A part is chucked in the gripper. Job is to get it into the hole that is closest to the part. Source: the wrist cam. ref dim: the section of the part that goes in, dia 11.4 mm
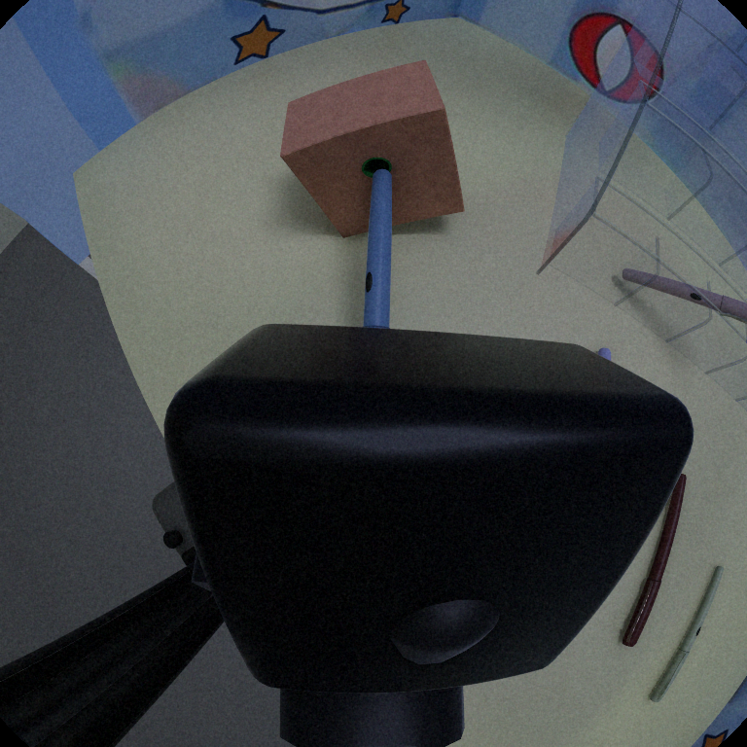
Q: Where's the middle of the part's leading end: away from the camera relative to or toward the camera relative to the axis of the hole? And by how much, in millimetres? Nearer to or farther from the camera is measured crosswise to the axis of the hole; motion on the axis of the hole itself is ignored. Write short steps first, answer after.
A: Leading end at [382, 173], hole at [376, 167]
Gap along the axis ≈ 2.4 mm
Pushed straight in, it lands at [382, 170]
Its miss has a component of 2.7 px away from the camera
Scale that way ≈ 1.3 px/mm
Offset = 2.7 / 1.3 = 2.1 mm
Answer: away, 2.1 mm
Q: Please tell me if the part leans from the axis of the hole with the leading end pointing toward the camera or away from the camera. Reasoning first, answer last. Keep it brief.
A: If it were straight, the part would be seen about 44° from end-on
It's seen about 55° from end-on
Its rear end leans 55 - 44 = 11° away from the camera, so its leading end points toward the camera
Answer: toward
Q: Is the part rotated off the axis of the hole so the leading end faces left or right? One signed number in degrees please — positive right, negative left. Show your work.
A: Leading end at [382, 173]
50 mm back along its center line: [379, 257]
If it were straight, that would be at [391, 248]
The difference has a component of 13.7 px left
At about 2.14 px/mm, that's 13.7 / 2.14 = 6.4 mm
Its rear end leans asin(6.4 / 50) = 7° that way, so its leading end points right
Answer: 7
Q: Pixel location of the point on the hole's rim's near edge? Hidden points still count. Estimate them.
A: [375, 159]
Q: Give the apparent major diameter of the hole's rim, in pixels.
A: 25 px
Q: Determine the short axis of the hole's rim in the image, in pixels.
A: 17 px
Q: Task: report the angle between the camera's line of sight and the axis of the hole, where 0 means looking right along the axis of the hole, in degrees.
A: 43 deg
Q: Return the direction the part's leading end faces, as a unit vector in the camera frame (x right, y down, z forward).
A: [0.04, -1.00, 0.04]
